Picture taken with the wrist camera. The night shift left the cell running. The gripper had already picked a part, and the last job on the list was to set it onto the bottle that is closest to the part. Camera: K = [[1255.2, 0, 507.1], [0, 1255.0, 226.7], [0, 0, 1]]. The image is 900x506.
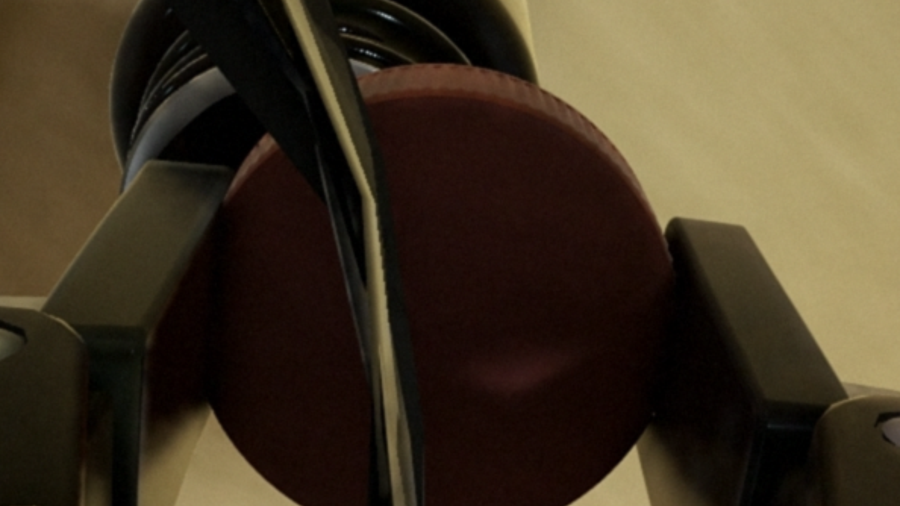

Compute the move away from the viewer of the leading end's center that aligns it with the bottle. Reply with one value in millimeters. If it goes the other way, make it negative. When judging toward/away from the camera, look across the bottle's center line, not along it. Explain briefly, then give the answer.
Leading end at [437, 287], bottle at [306, 229]
Gap along the axis ≈ 6.5 mm
Pushed straight on, it lands at [438, 251]
Its miss has a component of 6.6 px away from the viewer
Scale that way ≈ 9.2 px/mm
Offset = 6.6 / 9.2 = 0.7 mm
Answer: -0.7
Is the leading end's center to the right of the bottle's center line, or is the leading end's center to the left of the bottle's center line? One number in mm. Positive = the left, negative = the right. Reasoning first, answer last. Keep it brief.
Leading end at [437, 287], bottle at [306, 229]
Gap along the axis ≈ 6.5 mm
Pushed straight on, it lands at [438, 251]
Its miss has a component of 133.2 px to the right
Scale that way ≈ 10.63 px/mm
Offset = 133.2 / 10.63 = 12.5 mm
Answer: -12.5
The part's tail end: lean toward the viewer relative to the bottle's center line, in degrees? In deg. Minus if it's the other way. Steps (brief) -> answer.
If it were straight, the part would be seen about 31° from end-on
It's seen about 21° from end-on
Its tail end leans 31 - 21 = 10° toward the viewer, so its leading end points away from the viewer
Answer: 10
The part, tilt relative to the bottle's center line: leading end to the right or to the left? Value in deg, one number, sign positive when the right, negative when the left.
1
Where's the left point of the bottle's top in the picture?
[115, 207]
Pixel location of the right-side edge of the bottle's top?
[492, 250]
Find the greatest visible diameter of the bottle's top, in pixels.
374 px
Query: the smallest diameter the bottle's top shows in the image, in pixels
322 px
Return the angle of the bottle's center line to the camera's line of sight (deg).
29°
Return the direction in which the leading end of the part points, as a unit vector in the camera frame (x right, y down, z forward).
[-0.05, -0.31, 0.95]
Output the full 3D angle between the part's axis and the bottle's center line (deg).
11°
